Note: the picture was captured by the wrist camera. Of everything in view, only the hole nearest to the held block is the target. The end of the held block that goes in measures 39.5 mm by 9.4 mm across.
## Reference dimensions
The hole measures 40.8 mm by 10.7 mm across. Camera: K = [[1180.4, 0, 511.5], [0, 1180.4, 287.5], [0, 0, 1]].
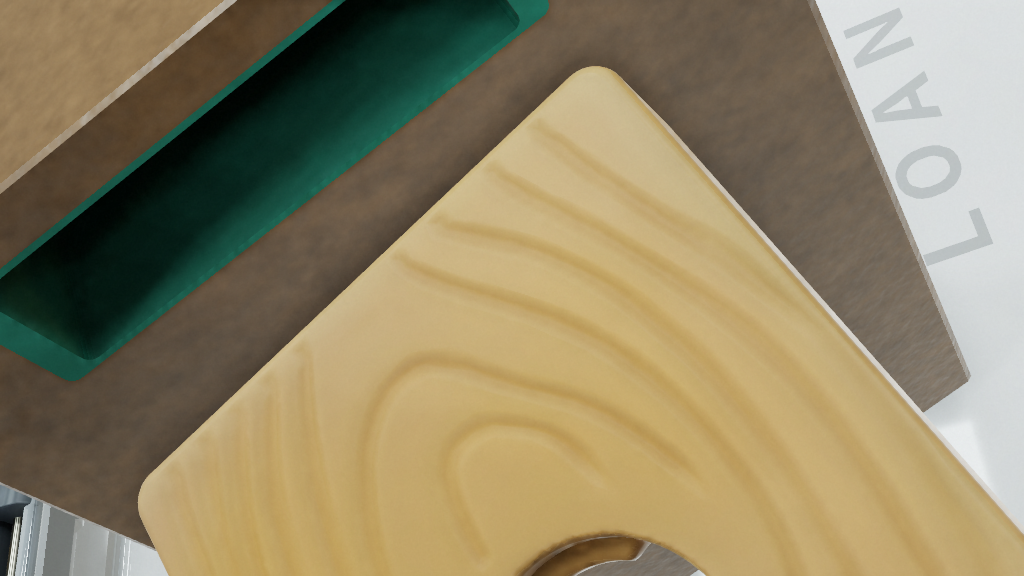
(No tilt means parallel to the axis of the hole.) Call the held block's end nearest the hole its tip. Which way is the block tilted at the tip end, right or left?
Left

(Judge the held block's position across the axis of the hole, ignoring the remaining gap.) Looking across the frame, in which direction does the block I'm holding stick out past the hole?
To the right.

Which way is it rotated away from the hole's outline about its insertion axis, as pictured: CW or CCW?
CCW

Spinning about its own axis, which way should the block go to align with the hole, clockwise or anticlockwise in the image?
It should go clockwise.

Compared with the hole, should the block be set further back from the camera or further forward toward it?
Further forward

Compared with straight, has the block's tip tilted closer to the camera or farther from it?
Closer to the camera.

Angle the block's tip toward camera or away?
away

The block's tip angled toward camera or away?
toward
